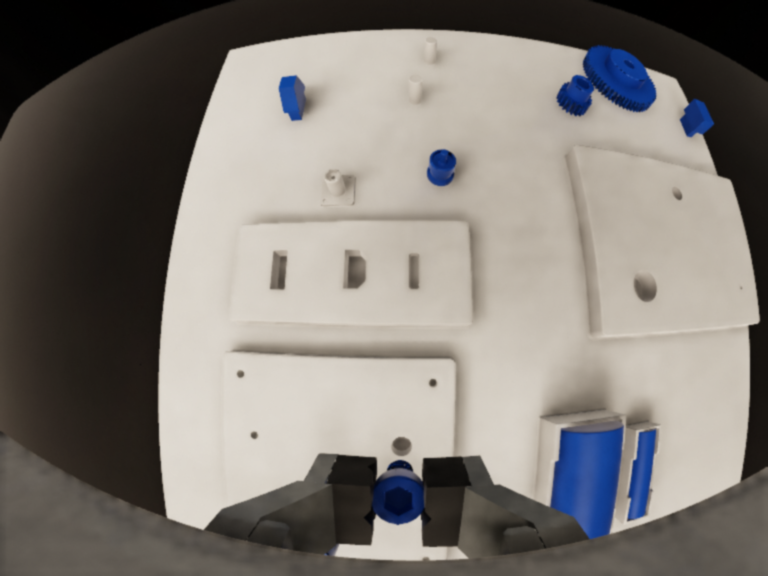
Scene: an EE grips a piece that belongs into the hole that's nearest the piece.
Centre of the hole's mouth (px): (401, 446)
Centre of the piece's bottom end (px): (399, 472)
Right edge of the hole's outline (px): (411, 446)
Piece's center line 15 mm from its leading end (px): (399, 485)
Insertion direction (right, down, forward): [0.05, 0.20, 0.98]

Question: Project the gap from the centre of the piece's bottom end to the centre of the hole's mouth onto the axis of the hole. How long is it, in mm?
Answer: Hard to tell from nearly end-on: about 34 to 51 mm. A side view would settle it.
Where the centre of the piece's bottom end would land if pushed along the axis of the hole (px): (400, 438)

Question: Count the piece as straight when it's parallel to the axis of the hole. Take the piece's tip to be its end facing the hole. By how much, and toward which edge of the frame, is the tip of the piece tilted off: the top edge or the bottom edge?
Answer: 4° toward the bottom edge

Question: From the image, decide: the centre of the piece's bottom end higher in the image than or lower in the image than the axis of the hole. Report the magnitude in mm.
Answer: 4.0 mm higher

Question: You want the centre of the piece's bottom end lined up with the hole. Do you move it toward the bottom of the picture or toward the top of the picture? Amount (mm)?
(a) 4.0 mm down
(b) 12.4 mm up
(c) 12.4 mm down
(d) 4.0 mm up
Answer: a
